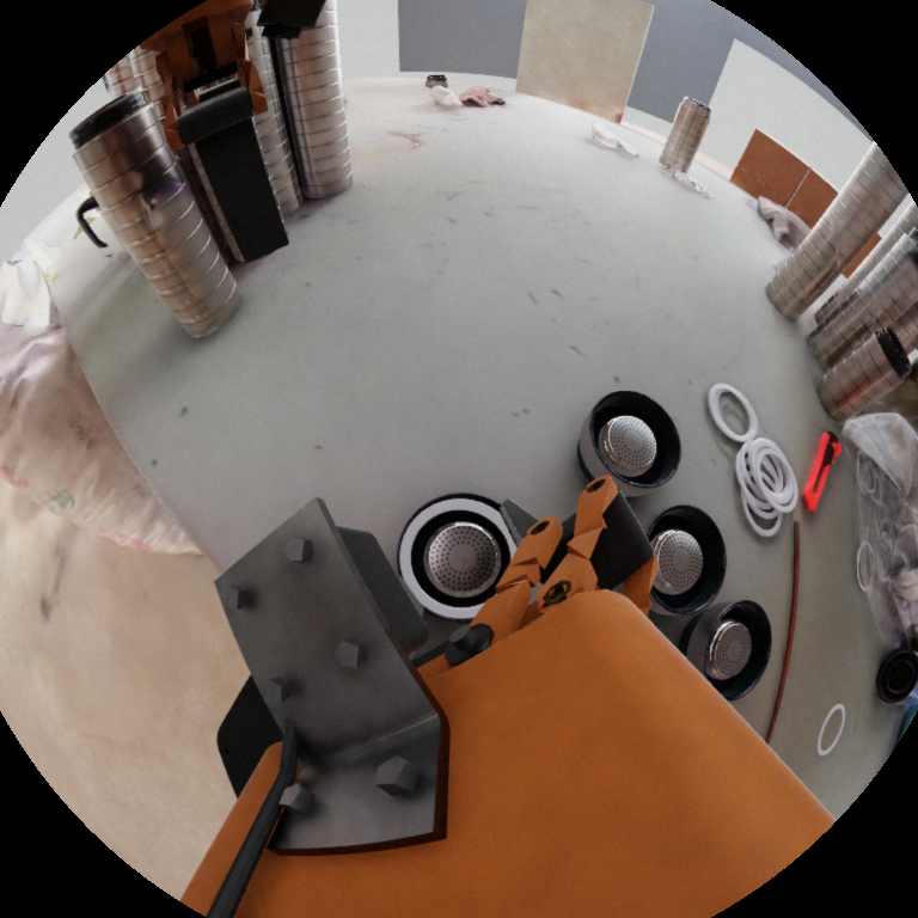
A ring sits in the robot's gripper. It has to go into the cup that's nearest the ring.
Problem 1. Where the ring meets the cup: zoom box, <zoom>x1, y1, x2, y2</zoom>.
<zoom>300, 440, 560, 700</zoom>
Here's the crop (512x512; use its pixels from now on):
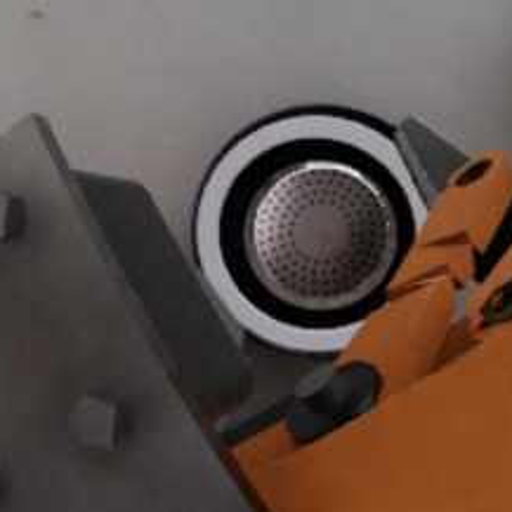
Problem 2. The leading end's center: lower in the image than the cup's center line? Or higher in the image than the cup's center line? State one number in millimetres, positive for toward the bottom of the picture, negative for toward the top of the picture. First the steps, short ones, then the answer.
Leading end at (315, 235), cup at (323, 229)
Gap along the axis ≈ 9.9 mm
Pushed straight in, it lands at (314, 239)
Its miss has a component of 9.9 px toward the bottom of the picture
Scale that way ≈ 3.83 px/mm
Offset = 9.9 / 3.83 = 2.6 mm
Answer: 2.6
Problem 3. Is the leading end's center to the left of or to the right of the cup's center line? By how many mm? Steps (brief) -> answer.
Leading end at (315, 235), cup at (323, 229)
Gap along the axis ≈ 9.9 mm
Pushed straight in, it lands at (314, 239)
Its miss has a component of 9.5 px to the left
Scale that way ≈ 3.91 px/mm
Offset = 9.5 / 3.91 = 2.4 mm
Answer: left, 2.4 mm
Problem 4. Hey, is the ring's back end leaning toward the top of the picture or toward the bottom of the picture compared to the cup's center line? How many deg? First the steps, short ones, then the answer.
Leading end at (315, 235)
10 mm back along its center line: (310, 243)
If it were straight, that would be at (317, 232)
The difference has a component of 11.3 px toward the bottom of the picture
At about 4.29 px/mm, that's 11.3 / 4.29 = 2.6 mm
Its back end leans asin(2.6 / 10) = 15° that way, so its leading end points toward the top of the picture
Answer: down, 15°
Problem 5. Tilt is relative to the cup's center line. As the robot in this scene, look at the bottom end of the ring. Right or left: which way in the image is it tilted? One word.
right
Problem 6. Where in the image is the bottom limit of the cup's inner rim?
(323, 354)
